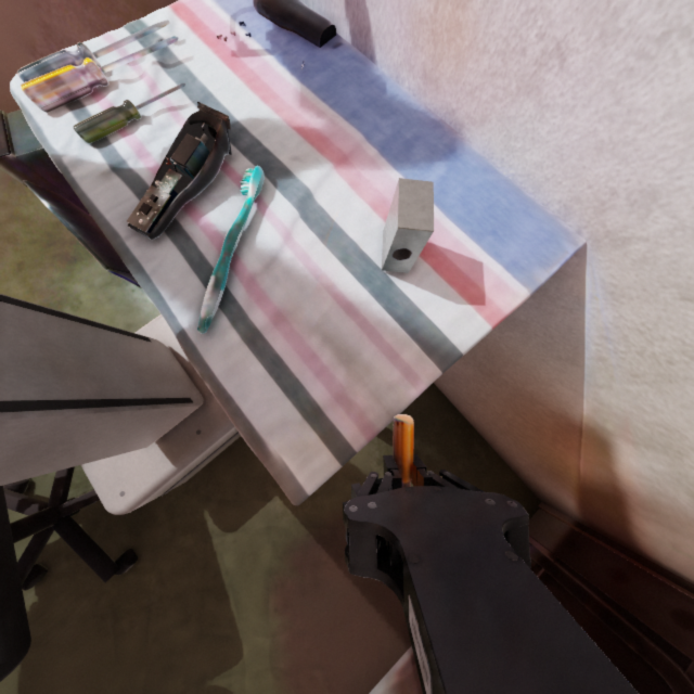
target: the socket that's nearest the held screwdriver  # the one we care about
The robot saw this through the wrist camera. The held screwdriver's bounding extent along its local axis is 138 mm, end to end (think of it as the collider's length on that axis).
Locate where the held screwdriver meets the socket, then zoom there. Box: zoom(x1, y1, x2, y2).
zoom(210, 190, 590, 570)
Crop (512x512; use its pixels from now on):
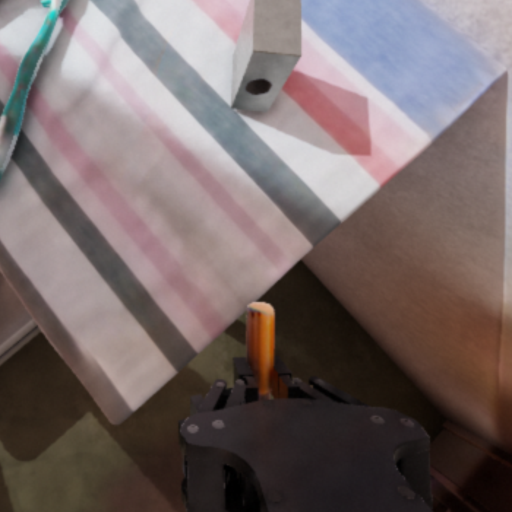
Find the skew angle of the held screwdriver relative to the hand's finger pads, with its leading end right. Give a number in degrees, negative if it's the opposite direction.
1.0
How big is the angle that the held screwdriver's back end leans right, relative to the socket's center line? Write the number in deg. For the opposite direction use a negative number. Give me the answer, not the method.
0.8
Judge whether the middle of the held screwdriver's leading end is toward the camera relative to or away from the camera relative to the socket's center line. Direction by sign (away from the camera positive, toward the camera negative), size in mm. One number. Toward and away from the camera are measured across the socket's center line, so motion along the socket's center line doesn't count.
2
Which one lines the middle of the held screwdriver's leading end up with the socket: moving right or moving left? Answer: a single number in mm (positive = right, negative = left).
-3
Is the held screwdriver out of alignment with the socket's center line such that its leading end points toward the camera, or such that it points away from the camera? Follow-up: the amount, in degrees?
toward, 15.2°
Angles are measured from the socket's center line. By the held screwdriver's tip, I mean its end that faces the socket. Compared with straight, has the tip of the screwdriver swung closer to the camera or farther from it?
closer
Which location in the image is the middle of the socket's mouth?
[258, 87]
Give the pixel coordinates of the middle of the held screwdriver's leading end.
[260, 303]
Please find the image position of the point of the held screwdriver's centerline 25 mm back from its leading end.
[260, 347]
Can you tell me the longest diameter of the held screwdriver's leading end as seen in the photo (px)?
24 px
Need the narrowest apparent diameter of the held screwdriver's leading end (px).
8 px
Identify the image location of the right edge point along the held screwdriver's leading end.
[272, 304]
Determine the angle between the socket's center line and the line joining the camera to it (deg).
55.1°
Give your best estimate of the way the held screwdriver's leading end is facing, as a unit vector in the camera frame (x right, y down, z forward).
[-0.01, -1.00, -0.04]
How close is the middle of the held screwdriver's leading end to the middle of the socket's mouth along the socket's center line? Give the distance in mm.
135 mm
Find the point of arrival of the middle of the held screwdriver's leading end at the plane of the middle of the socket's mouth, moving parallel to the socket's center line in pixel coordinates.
[263, 88]
